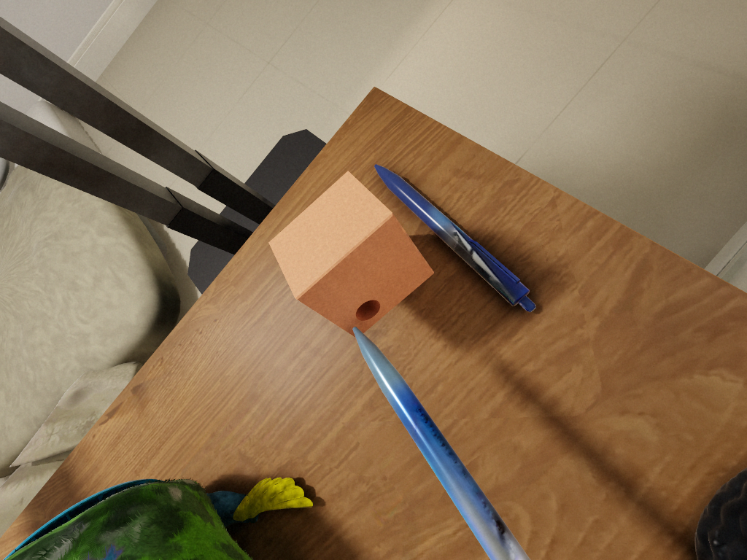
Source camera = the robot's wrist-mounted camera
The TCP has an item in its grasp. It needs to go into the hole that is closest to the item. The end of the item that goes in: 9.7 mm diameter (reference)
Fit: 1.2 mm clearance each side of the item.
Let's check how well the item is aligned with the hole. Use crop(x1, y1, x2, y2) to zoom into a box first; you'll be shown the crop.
crop(310, 280, 420, 390)
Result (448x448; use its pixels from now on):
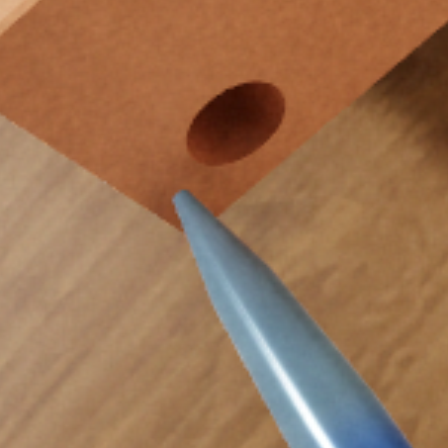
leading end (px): x=180, y=195
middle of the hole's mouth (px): x=236, y=124
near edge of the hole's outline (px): x=218, y=93
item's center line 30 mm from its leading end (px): x=334, y=425
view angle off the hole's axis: 53 degrees
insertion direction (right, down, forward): [-0.46, -0.60, 0.66]
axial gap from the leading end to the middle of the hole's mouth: 2.7 mm
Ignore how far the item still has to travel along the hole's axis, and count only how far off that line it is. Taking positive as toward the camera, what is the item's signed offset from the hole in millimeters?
-1.8 mm
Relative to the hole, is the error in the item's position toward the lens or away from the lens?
Away from the lens
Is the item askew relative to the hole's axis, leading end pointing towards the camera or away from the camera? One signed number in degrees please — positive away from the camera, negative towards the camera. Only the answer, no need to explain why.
-8
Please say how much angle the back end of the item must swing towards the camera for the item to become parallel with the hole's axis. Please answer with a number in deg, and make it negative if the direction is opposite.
8
